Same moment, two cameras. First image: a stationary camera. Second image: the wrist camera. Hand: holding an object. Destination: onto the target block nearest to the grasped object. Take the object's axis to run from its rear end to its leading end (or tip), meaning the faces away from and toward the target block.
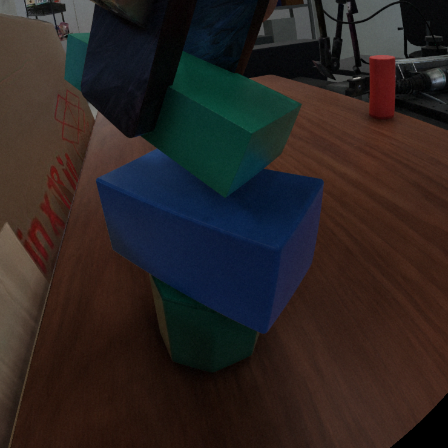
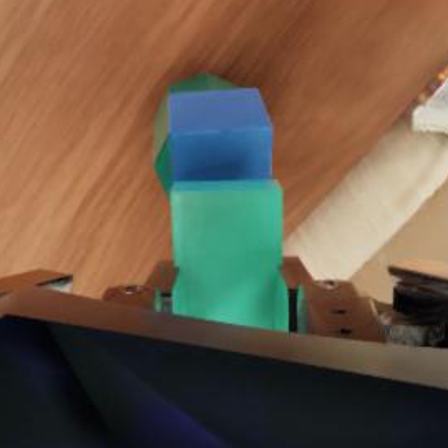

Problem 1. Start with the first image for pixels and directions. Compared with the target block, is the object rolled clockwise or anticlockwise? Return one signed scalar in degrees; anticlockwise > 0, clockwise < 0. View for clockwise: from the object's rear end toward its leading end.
0
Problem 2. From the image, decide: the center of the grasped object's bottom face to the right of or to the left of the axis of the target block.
left
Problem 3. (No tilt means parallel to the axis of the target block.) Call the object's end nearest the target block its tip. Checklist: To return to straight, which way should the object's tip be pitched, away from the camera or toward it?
The tip should be pitched 11° toward the camera.
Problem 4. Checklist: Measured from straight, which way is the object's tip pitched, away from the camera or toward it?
The tip is pitched 11° away from the camera.
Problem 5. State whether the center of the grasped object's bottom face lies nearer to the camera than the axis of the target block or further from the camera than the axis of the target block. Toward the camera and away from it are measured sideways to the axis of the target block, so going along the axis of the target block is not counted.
further
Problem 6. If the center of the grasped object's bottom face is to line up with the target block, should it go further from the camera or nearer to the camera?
nearer
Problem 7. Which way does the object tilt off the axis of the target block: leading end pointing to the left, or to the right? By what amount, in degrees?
20 degrees left
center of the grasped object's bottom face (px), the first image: (164, 113)
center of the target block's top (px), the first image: (200, 181)
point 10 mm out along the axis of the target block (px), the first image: (197, 147)
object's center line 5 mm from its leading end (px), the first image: (168, 96)
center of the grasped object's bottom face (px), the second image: (228, 284)
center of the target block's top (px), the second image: (223, 218)
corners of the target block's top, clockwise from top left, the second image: (167, 132), (274, 126), (267, 286), (180, 294)
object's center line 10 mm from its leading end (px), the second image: (228, 297)
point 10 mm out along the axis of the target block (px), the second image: (226, 238)
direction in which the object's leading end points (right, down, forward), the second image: [-0.01, -0.14, 0.99]
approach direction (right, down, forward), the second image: [-0.12, -0.50, 0.86]
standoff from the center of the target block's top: 18 mm
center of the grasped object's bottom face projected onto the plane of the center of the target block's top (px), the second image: (222, 245)
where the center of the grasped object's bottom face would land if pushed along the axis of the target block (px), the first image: (172, 172)
